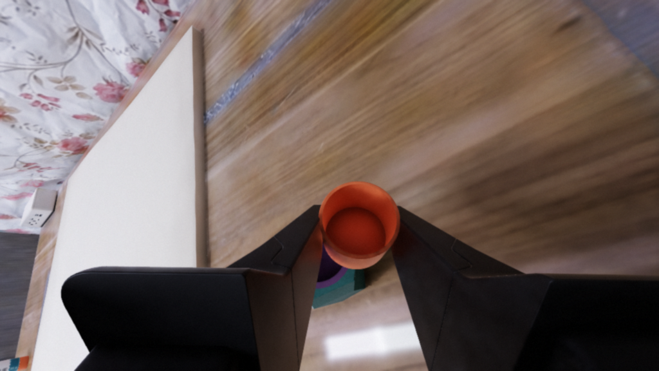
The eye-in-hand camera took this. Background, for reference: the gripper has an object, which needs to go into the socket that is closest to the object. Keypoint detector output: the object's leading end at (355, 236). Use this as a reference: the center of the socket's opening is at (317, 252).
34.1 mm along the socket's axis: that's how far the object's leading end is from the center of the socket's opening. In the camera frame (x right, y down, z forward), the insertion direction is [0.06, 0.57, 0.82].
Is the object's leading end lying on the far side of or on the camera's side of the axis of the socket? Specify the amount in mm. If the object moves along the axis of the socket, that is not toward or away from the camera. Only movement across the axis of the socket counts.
7.7 mm to the camera's side
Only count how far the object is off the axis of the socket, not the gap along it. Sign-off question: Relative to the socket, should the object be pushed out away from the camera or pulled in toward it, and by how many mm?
Out away from the camera, 7.7 mm
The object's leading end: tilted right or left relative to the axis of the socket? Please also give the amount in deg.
0.7 degrees left
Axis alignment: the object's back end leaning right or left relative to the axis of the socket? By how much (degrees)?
0.7 degrees right
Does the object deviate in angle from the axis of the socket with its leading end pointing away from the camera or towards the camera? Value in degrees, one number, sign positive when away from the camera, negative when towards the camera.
9.1
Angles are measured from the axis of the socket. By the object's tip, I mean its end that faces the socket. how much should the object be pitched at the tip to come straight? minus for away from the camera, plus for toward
+9.1°
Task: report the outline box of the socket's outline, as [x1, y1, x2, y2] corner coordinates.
[288, 226, 345, 282]
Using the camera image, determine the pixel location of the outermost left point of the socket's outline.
(288, 256)
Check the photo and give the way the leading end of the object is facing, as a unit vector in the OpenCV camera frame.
[0.03, 0.44, 0.90]
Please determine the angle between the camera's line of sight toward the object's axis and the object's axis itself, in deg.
15.6
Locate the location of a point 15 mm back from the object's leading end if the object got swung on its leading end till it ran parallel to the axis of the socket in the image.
(355, 220)
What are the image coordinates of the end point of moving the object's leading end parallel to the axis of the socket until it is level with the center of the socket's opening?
(353, 262)
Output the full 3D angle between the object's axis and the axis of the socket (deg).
9.2
